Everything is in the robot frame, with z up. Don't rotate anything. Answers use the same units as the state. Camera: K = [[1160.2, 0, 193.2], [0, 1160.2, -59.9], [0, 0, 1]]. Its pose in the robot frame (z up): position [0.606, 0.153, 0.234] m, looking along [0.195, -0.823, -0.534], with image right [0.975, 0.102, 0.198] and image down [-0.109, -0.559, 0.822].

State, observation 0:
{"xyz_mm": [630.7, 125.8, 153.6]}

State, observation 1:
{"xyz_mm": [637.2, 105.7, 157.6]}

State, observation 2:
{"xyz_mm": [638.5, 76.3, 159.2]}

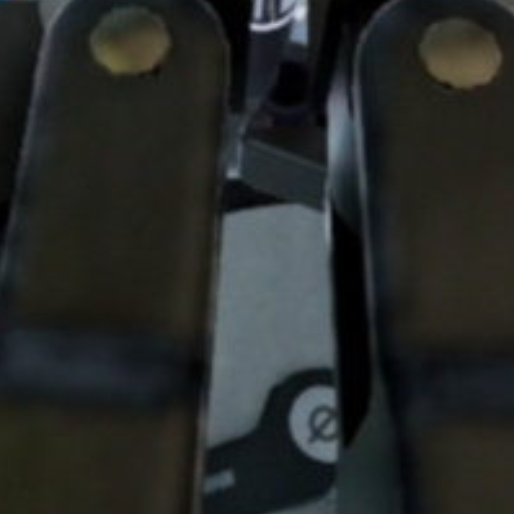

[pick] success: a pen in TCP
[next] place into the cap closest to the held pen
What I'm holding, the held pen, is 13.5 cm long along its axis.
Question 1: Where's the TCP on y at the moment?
76.3 mm
